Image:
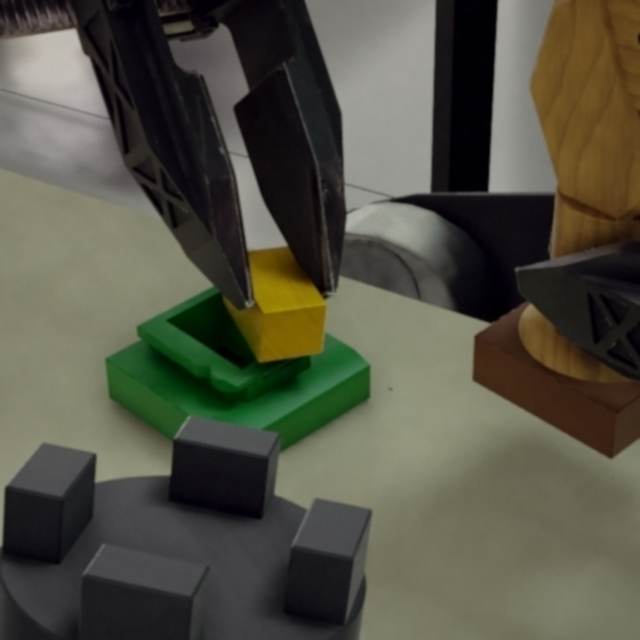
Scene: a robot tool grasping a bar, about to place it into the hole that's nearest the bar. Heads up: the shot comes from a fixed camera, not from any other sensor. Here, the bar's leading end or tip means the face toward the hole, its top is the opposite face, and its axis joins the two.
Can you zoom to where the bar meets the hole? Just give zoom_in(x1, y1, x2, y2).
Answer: zoom_in(100, 170, 420, 490)
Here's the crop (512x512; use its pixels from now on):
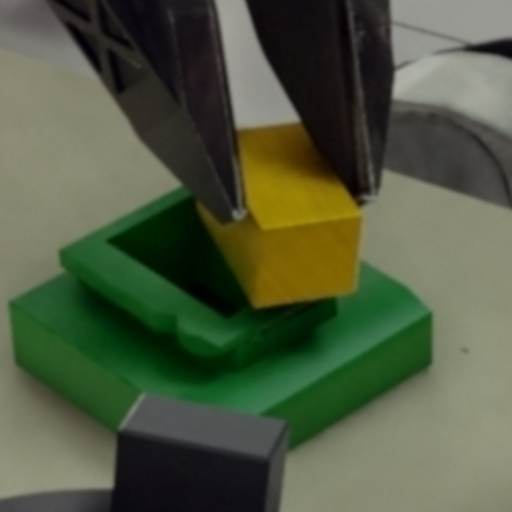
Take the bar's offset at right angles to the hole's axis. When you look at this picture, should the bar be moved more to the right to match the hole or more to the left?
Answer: left
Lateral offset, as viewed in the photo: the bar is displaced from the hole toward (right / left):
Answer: Right
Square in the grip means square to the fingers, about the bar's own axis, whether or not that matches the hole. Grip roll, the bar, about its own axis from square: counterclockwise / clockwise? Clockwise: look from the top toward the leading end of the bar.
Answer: clockwise
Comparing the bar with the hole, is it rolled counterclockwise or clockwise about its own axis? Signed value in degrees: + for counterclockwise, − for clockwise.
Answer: -22
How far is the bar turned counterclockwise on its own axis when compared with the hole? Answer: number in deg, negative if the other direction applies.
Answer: -22
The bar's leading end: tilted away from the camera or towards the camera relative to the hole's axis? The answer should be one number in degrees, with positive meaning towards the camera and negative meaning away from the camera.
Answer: 0
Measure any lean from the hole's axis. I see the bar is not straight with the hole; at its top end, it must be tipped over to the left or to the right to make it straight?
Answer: It must be tipped to the left.
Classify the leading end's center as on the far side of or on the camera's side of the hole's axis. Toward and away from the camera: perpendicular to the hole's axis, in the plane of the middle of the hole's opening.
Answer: camera's side
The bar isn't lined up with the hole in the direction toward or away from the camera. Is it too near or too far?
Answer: Too near
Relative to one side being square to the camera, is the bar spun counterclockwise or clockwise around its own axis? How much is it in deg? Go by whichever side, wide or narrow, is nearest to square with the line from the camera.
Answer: counterclockwise, 23°
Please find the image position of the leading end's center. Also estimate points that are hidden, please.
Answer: (274, 252)
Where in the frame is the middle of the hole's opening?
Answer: (208, 254)
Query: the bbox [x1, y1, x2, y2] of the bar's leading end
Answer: [194, 197, 357, 311]
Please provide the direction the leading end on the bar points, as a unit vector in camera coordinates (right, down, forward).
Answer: [-0.09, 0.82, 0.56]
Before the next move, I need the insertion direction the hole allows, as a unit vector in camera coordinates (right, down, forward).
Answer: [0.01, 0.82, 0.57]
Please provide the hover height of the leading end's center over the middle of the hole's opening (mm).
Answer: 2 mm
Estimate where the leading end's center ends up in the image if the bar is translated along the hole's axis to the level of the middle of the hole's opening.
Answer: (274, 262)
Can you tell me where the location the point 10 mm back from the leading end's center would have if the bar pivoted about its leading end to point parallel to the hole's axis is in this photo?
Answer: (272, 196)
